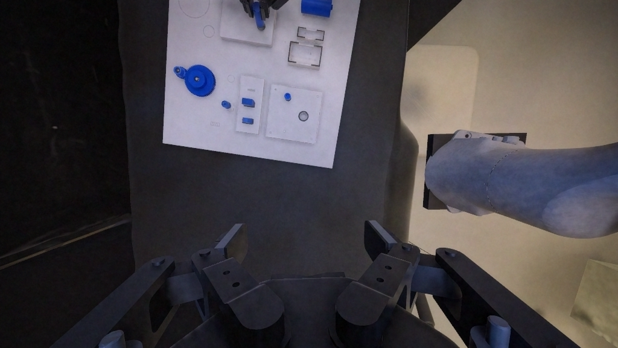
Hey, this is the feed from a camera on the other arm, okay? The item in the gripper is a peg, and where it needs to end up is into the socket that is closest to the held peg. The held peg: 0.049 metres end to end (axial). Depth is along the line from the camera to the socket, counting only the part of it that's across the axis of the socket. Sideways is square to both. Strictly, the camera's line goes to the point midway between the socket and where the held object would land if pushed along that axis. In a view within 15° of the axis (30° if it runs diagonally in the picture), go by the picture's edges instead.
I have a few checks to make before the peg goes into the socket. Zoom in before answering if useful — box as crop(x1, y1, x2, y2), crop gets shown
crop(220, 0, 320, 100)
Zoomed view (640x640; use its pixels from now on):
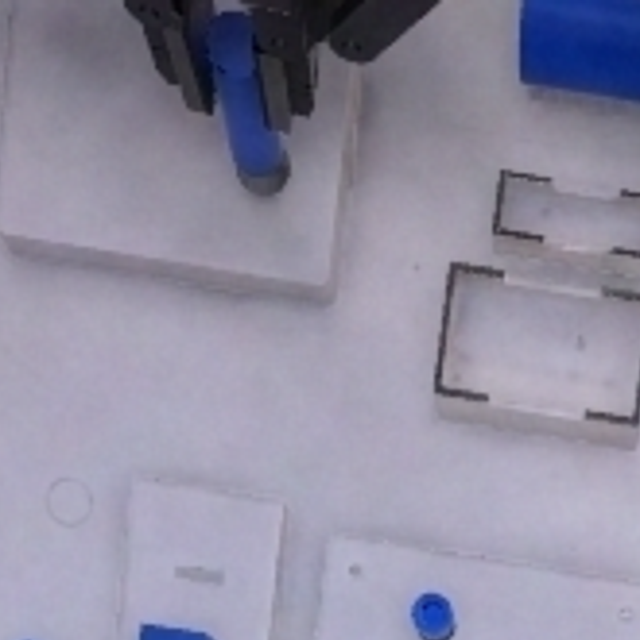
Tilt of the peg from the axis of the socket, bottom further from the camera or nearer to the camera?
Further
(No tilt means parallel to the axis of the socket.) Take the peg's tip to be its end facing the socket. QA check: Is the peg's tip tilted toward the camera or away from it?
The tip is tilted 4° away from the camera.
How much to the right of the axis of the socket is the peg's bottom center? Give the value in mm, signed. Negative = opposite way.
0
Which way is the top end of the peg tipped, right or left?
It's tipped right.
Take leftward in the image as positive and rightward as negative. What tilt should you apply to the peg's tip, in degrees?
-6°
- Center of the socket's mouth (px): [263, 166]
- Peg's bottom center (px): [256, 148]
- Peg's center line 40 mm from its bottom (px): [239, 65]
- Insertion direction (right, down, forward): [-0.01, -0.14, 0.99]
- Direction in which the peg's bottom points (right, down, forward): [-0.13, -0.17, 0.98]
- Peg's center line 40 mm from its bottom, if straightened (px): [221, 59]
